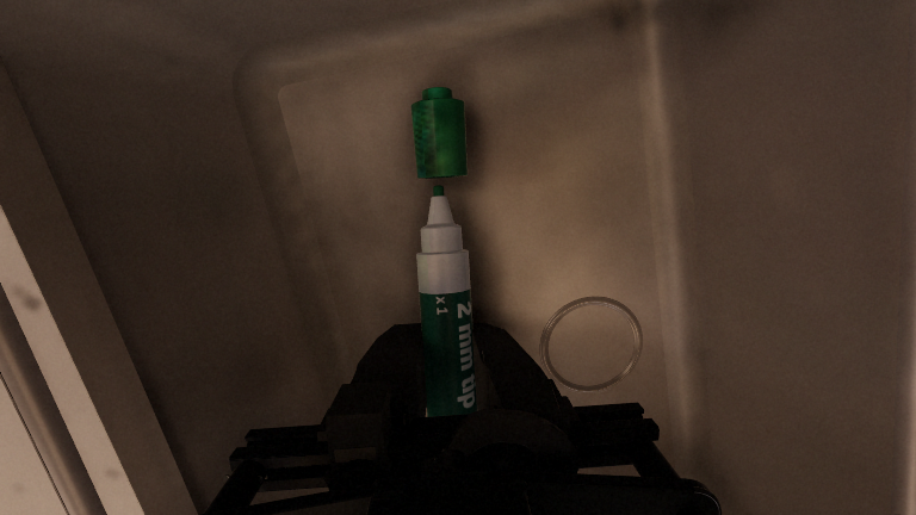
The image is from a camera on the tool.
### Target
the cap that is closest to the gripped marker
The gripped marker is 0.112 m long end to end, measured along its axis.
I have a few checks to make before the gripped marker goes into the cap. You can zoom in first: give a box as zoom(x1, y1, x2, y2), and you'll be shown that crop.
zoom(370, 160, 500, 290)
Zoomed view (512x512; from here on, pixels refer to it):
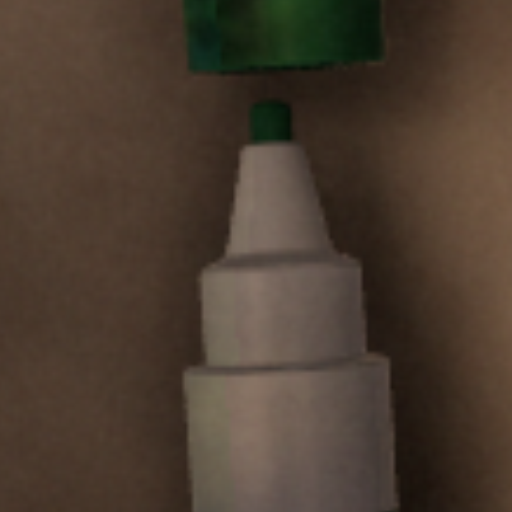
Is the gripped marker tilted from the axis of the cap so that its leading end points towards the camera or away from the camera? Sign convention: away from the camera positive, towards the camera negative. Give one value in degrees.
6.6
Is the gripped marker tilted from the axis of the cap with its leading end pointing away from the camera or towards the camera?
away
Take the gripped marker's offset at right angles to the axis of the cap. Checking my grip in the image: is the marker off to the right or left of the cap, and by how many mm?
Left, 2 mm
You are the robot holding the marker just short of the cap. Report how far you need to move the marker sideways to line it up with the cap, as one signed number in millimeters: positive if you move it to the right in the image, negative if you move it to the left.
+2 mm
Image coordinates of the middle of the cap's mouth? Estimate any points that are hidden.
(288, 69)
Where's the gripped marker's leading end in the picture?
(269, 102)
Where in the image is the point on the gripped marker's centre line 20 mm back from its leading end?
(284, 340)
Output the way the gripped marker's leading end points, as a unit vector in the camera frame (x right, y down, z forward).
[-0.06, -1.00, -0.08]
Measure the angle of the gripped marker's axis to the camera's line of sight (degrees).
83.2
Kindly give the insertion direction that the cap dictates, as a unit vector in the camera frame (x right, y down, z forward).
[-0.06, -0.98, -0.19]
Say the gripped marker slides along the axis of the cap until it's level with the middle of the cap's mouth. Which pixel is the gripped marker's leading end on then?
(267, 69)
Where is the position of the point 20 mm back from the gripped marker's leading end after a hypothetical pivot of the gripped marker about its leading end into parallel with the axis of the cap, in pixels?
(287, 337)
